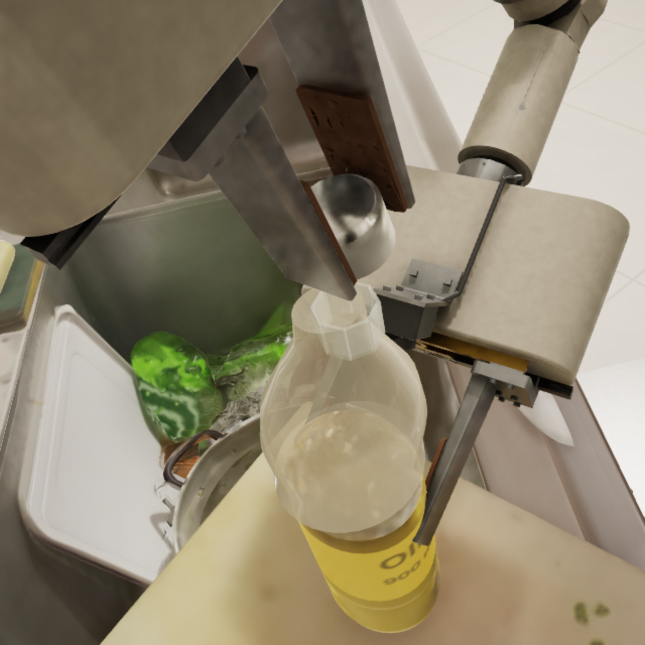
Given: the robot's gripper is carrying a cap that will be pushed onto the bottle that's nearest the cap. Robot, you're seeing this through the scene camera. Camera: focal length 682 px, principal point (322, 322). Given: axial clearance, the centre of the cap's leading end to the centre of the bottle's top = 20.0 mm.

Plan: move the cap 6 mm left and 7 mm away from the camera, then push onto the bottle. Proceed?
No. That move goes the wrong way. Tilt the cap's rear end 10 degrees right and 9 degrees away from the camera, pivoting on its leading end. Move the cap 6 mm left and 7 mm towards the camera. Then slide it straight on.

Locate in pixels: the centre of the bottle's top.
(345, 304)

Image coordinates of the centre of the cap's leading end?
(352, 244)

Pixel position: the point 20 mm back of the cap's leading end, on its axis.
(333, 206)

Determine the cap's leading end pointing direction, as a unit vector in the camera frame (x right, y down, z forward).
[0.32, 0.51, 0.80]

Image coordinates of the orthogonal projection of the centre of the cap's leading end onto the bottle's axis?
(336, 261)

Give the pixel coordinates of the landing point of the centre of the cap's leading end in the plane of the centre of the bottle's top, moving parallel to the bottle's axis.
(359, 286)

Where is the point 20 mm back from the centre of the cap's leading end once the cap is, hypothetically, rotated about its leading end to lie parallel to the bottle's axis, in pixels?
(343, 196)

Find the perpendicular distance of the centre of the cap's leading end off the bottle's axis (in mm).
9 mm
